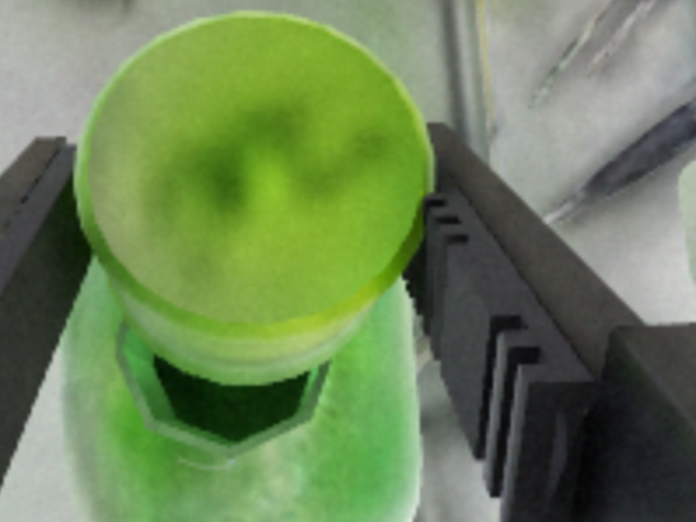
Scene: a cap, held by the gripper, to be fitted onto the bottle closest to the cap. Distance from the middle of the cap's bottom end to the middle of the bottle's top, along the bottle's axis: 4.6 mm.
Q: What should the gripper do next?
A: Tilt the cap's top 4° toward the bottom of the picture, pivoting on its leading end. Move the cap 2.8 mm to the left and 12.3 mm toward the bottom of the picture. Then slide it straight on.
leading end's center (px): (246, 245)
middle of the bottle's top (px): (225, 342)
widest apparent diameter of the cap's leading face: 280 px
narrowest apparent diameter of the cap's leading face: 267 px
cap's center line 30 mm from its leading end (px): (237, 157)
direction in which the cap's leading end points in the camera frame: [0.00, 0.23, 0.97]
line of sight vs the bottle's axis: 6°
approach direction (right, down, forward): [-0.01, 0.16, 0.99]
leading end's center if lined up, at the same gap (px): (224, 338)
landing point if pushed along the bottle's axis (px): (246, 252)
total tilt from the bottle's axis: 4°
